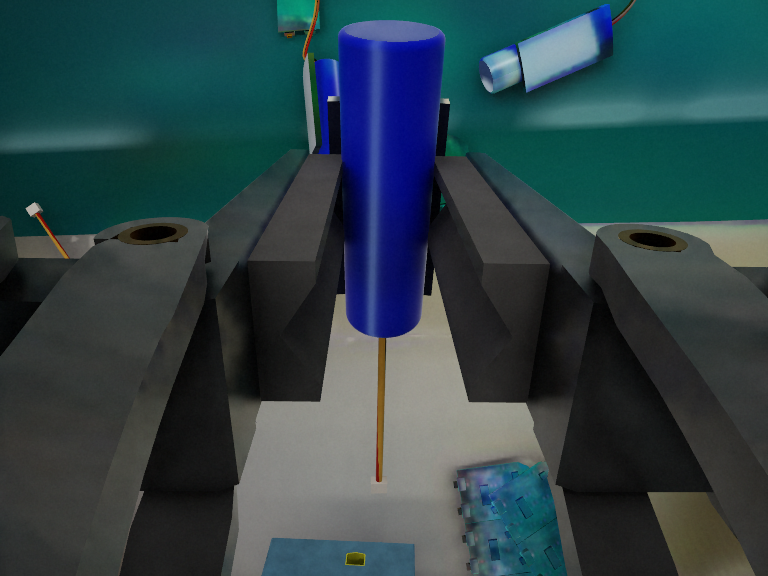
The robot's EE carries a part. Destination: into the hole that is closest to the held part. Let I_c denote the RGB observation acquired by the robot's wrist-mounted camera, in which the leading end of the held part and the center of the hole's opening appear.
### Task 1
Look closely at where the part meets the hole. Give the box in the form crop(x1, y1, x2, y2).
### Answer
crop(270, 356, 490, 576)
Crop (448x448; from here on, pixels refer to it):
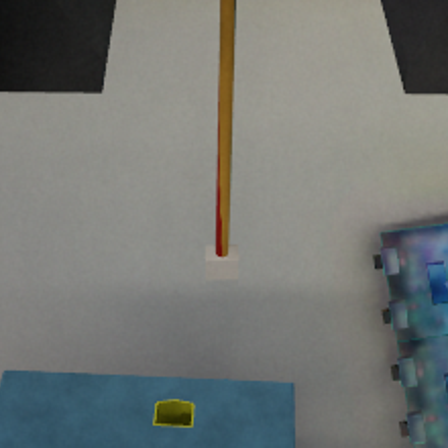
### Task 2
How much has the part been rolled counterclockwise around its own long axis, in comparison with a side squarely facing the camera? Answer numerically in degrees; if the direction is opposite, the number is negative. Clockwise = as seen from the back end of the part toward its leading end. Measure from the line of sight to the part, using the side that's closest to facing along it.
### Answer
3.3
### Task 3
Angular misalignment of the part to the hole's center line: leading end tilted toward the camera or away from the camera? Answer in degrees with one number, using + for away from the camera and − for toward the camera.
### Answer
13.3
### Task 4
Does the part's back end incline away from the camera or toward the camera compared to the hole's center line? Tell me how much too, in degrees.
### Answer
13.3° toward
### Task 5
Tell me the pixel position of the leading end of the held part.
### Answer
(221, 271)
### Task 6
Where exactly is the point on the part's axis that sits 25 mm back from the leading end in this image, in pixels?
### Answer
(224, 180)
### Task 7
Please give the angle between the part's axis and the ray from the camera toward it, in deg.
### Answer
31.9
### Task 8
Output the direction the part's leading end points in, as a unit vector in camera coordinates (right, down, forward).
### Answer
[-0.02, 0.79, 0.61]
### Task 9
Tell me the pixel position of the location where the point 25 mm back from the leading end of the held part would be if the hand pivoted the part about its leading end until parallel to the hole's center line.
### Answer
(223, 152)
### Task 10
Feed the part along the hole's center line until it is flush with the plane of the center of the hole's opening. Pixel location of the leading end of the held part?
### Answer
(219, 414)
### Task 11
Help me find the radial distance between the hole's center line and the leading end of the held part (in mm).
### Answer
8
